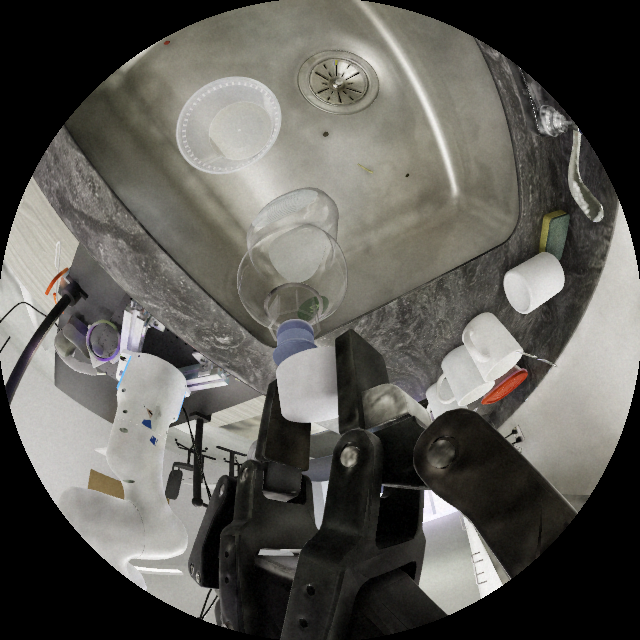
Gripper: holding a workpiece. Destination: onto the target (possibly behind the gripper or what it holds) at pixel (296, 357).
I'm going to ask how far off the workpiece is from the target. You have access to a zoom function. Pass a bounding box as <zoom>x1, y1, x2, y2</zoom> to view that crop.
<zoom>250, 280, 400, 430</zoom>
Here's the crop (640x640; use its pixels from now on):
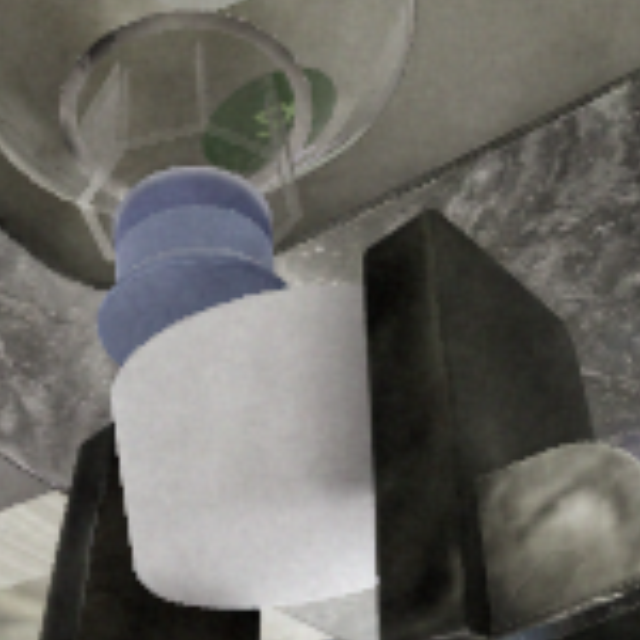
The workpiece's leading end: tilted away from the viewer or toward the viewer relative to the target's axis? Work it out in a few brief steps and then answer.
If it were straight, the workpiece would be seen about 55° from end-on
It's seen about 63° from end-on
Its back end leans 63 - 55 = 8° away from the viewer, so its leading end points toward the viewer
Answer: Toward
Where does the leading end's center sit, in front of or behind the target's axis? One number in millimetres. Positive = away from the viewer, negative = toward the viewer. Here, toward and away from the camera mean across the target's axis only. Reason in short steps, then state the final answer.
Leading end at (283, 380), target at (199, 330)
Gap along the axis ≈ 8.8 mm
Pushed straight on, it lands at (273, 307)
Its miss has a component of 15.5 px toward the viewer
Scale that way ≈ 6.24 px/mm
Offset = 15.5 / 6.24 = 2.5 mm
Answer: -2.5
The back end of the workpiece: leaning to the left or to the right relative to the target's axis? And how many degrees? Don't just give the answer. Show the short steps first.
Leading end at (283, 380)
10 mm back along its center line: (304, 477)
If it were straight, that would be at (296, 472)
The difference has a component of 8.1 px to the right
At about 11.45 px/mm, that's 8.1 / 11.45 = 0.7 mm
Its back end leans asin(0.7 / 10) = 4° that way, so its leading end points to the left
Answer: 4 deg right
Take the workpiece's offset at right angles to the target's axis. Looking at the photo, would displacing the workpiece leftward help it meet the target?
Yes
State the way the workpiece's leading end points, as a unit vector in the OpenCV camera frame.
[-0.19, -0.75, 0.63]
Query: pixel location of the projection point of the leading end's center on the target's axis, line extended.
(204, 402)
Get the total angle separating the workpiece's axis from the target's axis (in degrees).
9
